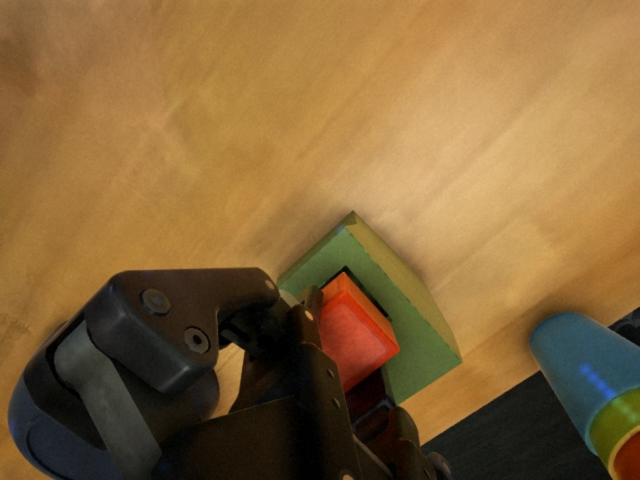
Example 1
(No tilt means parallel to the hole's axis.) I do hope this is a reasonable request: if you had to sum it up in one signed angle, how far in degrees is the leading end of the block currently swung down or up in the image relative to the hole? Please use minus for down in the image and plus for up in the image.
+4.6°
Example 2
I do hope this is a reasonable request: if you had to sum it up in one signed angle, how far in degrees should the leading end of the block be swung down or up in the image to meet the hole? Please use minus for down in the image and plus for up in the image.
-4.6°
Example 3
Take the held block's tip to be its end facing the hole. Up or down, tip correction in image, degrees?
Down 4.6°
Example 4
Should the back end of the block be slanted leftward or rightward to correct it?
It should be slanted leftward.
